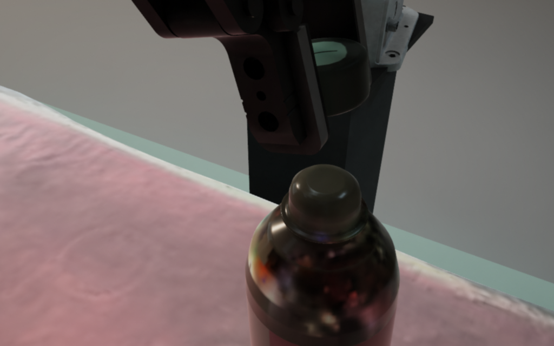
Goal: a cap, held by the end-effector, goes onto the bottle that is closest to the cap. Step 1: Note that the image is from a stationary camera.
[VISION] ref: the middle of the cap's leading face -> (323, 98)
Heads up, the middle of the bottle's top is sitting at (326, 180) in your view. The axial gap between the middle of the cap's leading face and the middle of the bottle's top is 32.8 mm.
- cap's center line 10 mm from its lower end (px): (320, 69)
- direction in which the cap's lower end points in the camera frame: [0.13, 0.82, 0.56]
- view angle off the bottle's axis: 49 degrees
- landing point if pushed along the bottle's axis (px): (317, 176)
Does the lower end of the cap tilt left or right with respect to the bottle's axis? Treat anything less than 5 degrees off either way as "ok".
right
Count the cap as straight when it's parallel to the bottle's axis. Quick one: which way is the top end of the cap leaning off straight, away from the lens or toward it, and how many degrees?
Away from the lens, 5°
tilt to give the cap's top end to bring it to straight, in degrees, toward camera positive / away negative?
+5°
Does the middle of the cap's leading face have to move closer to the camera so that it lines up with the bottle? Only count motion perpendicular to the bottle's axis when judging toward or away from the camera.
yes
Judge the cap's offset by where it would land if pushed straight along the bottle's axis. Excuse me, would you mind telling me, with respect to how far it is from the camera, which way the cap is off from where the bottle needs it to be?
Too far from the camera
